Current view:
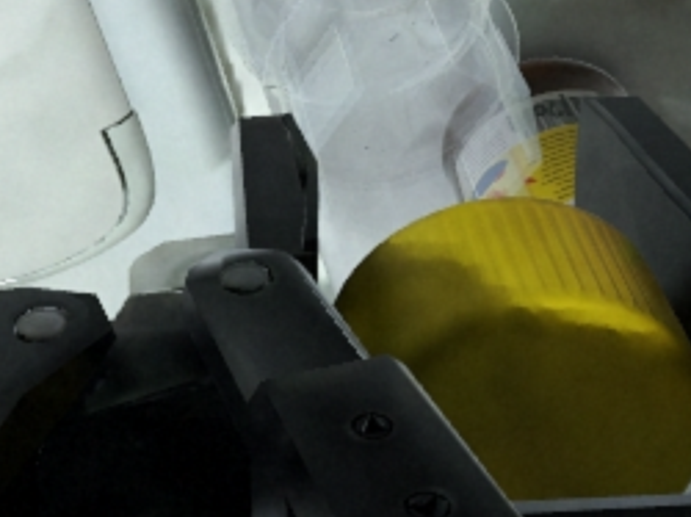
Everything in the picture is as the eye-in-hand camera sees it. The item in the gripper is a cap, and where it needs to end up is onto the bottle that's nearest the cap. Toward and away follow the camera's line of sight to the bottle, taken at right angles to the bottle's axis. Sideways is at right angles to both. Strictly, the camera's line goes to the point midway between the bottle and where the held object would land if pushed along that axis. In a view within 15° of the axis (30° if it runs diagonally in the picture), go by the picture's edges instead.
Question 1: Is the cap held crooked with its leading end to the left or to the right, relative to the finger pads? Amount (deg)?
Left, 1 degree
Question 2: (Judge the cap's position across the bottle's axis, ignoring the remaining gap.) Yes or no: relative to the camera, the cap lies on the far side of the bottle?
Yes
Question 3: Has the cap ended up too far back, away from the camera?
Yes
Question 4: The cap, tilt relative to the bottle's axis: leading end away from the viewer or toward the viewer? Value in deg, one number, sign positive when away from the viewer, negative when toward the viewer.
+9
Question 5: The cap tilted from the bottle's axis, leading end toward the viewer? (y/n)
No
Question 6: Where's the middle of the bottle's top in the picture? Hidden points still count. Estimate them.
(424, 158)
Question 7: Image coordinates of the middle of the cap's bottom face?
(490, 334)
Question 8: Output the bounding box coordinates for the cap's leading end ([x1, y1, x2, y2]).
[324, 194, 658, 460]
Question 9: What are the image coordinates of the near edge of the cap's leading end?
(442, 205)
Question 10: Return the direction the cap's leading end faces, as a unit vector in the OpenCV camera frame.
[-0.02, -0.45, 0.89]
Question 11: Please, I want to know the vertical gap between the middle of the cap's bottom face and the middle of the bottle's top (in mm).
26.8 mm
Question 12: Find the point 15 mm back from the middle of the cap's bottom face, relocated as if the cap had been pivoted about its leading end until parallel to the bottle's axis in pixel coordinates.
(533, 452)
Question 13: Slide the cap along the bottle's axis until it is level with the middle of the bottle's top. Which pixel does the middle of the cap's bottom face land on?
(428, 167)
